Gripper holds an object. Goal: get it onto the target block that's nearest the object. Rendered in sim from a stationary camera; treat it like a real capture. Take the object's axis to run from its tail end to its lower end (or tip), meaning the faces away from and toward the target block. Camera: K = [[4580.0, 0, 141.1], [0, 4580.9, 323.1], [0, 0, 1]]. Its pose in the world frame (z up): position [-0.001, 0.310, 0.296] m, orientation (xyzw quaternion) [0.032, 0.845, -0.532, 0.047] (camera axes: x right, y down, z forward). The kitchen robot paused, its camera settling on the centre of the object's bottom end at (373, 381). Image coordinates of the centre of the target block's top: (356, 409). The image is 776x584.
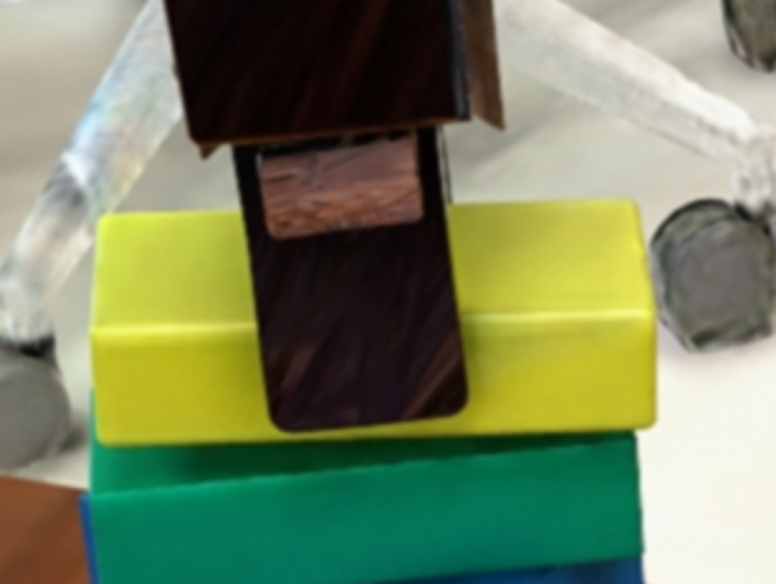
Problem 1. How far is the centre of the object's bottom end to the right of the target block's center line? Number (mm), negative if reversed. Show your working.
Lower end at (373, 381), target block at (356, 409)
Gap along the axis ≈ 5.6 mm
Pushed straight on, it lands at (378, 426)
Its miss has a component of 20.0 px to the right
Scale that way ≈ 9.01 px/mm
Offset = 20.0 / 9.01 = 2.2 mm
Answer: 2.2
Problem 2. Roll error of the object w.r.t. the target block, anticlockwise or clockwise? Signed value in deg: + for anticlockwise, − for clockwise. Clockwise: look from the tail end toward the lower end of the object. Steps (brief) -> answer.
Across its lower end, its midline runs from (100, 389) to (648, 373)
Matched to the target block, that would run from (100, 393) to (647, 369)
So it's rolled about 2° clockwise
Answer: -2
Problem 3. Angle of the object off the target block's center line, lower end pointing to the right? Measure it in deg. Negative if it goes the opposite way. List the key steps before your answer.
Lower end at (373, 381)
10 mm back along its center line: (371, 299)
If it were straight, that would be at (365, 299)
The difference has a component of 6.2 px to the right
At about 9.17 px/mm, that's 6.2 / 9.17 = 0.7 mm
Its tail end leans asin(0.7 / 10) = 4° that way, so its lower end points to the left
Answer: -4
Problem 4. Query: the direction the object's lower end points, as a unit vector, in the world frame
[0.07, -0.02, -1.00]
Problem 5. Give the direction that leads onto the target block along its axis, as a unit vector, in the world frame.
[0.00, 0.00, -1.00]
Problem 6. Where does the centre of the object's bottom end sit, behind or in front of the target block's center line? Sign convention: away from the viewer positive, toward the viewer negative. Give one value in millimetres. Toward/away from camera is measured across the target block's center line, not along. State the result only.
-4.6
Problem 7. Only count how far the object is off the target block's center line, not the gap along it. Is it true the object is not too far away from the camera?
Yes
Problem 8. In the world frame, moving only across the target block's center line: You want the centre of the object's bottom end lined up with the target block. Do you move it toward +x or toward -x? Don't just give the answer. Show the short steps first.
Move to the right ≈ -2.2 mm, along [-1.00, 0.00, 0.00]
Move away from the viewer ≈ 4.6 mm, along [0.00, -1.00, 0.00]
x: -2.2 × -1.0 + 4.6 × 0.0 = 2.2 mm
Answer: +x
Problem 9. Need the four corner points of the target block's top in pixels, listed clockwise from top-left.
(88, 381), (614, 326), (639, 439), (86, 496)
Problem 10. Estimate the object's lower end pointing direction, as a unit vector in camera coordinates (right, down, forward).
[0.05, 0.89, 0.45]
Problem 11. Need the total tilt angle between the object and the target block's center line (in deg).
4°
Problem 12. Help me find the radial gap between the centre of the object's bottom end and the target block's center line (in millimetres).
5.2 mm
